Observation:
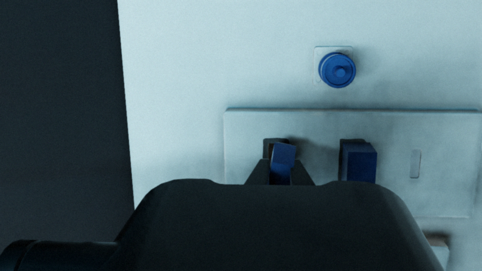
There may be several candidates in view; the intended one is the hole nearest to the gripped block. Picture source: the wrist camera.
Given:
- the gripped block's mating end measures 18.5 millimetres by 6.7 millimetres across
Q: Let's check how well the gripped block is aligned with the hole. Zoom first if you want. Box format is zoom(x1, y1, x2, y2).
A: zoom(230, 110, 330, 210)
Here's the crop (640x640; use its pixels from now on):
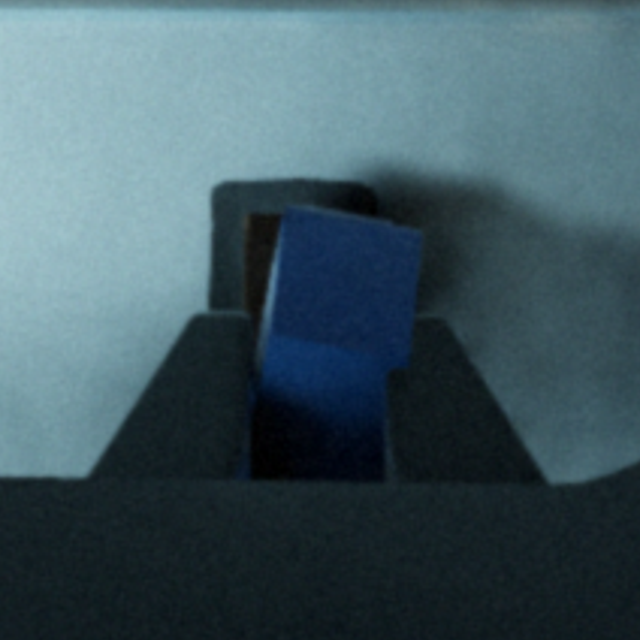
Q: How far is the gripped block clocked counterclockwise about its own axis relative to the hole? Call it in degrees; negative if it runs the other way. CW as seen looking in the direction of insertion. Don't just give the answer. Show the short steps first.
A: Across its leading end, its midline runs from (279, 324) to (368, 342)
Matched to the hole, that would run from (278, 332) to (369, 334)
So it's rolled about 11° clockwise
=> -11
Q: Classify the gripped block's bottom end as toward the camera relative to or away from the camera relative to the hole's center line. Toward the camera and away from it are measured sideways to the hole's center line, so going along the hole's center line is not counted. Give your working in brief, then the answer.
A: Leading end at (323, 333), hole at (291, 338)
Gap along the axis ≈ 1.4 mm
Pushed straight in, it lands at (324, 327)
Its miss has a component of 13.5 px toward the camera
Scale that way ≈ 12.81 px/mm
Offset = 13.5 / 12.81 = 1.1 mm
=> Toward
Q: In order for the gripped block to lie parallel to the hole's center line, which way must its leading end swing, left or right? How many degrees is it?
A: Right, 1 degree
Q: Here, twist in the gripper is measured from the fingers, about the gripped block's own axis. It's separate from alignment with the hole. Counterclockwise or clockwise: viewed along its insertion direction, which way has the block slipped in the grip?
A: It has slipped clockwise in the grip.
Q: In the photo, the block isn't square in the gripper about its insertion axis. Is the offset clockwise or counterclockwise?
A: Clockwise
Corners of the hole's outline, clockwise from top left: (242, 211), (343, 213), (340, 462), (241, 460)
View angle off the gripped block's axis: 13 degrees
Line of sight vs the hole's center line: 18 degrees
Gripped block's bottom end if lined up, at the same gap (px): (291, 344)
